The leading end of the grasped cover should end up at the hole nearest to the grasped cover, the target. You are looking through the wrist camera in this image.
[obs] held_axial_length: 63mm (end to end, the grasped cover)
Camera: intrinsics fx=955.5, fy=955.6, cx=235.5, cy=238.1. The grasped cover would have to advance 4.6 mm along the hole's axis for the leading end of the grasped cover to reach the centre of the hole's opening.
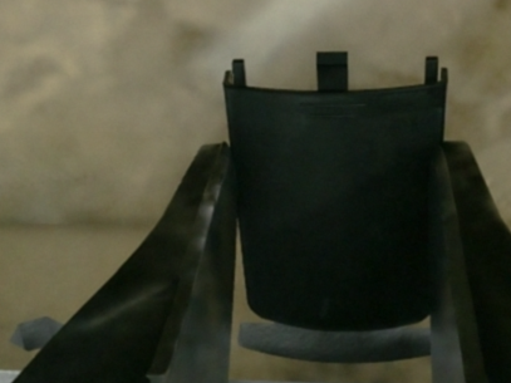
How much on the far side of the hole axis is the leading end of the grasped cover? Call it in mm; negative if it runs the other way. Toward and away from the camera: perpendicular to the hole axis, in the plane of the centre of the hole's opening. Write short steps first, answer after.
Leading end at (339, 321), hole at (338, 343)
Gap along the axis ≈ 4.6 mm
Pushed straight in, it lands at (340, 339)
Its miss has a component of 4.5 px away from the camera
Scale that way ≈ 2.99 px/mm
Offset = 4.5 / 2.99 = 1.5 mm
So: 1.5

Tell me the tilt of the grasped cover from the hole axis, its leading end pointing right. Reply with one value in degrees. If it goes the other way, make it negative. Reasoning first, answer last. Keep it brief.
Leading end at (339, 321)
50 mm back along its center line: (334, 113)
If it were straight, that would be at (336, 97)
The difference has a component of 3.2 px left
At about 5.72 px/mm, that's 3.2 / 5.72 = 0.6 mm
Its tail end leans asin(0.6 / 50) = 1° that way, so its leading end points right
So: 1

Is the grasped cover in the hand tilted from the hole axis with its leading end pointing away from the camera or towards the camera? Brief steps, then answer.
Leading end at (339, 321)
50 mm back along its center line: (334, 113)
If it were straight, that would be at (336, 97)
The difference has a component of 14.7 px towards the camera
At about 2.35 px/mm, that's 14.7 / 2.35 = 6.3 mm
Its tail end leans asin(6.3 / 50) = 7° that way, so its leading end points away from the camera
So: away

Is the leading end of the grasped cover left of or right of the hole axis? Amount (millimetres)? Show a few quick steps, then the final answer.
Leading end at (339, 321), hole at (338, 343)
Gap along the axis ≈ 4.6 mm
Pushed straight in, it lands at (340, 339)
Its miss has a component of 2.1 px right
Scale that way ≈ 4.84 px/mm
Offset = 2.1 / 4.84 = 0.4 mm
So: right, 0.4 mm

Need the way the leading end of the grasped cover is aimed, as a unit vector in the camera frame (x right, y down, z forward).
[0.09, 0.77, 0.63]

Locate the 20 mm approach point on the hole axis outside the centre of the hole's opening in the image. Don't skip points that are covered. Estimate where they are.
(336, 263)

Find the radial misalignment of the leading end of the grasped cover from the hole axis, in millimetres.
1.6 mm
